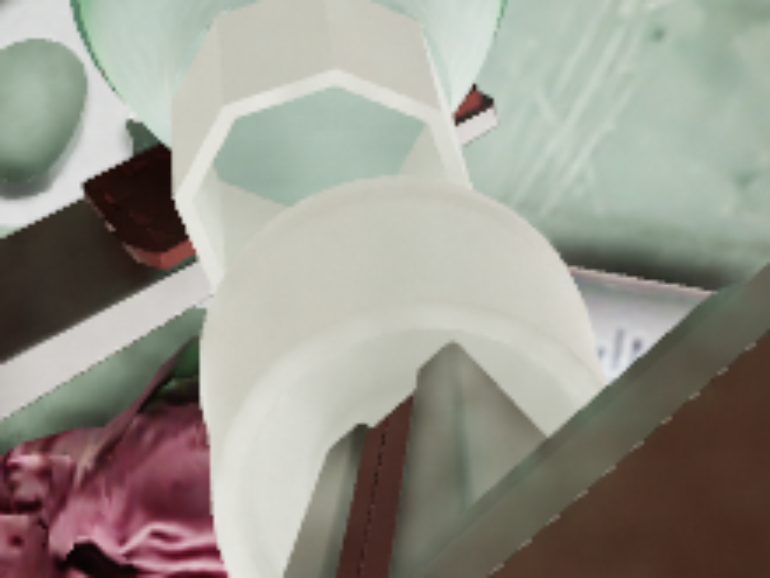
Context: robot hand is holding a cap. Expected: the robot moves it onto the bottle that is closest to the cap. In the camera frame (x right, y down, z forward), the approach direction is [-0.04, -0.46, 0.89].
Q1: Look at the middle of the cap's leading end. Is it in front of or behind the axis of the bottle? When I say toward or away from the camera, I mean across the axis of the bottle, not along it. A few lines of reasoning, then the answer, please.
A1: Leading end at (393, 356), bottle at (325, 203)
Gap along the axis ≈ 15.7 mm
Pushed straight on, it lands at (374, 249)
Its miss has a component of 53.4 px away from the viewer
Scale that way ≈ 9.82 px/mm
Offset = 53.4 / 9.82 = 5.4 mm
Answer: Behind
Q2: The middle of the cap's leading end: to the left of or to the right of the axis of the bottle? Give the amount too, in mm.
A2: 3.5 mm right
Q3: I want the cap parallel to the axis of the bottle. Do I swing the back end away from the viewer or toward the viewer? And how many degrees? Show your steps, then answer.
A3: If it were straight, the cap would be seen about 36° from end-on
It's seen about 23° from end-on
Its back end leans 36 - 23 = 13° toward the viewer, so its leading end points away from the viewer
Answer: 13° away
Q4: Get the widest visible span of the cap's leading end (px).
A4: 389
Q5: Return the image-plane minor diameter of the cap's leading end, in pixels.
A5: 361
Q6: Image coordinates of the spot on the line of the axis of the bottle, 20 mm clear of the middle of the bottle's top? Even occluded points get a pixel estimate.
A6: (346, 339)
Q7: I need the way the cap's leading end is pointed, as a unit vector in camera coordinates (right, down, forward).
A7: [-0.02, -0.24, 0.97]
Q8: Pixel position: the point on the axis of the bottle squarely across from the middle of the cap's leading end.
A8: (341, 308)
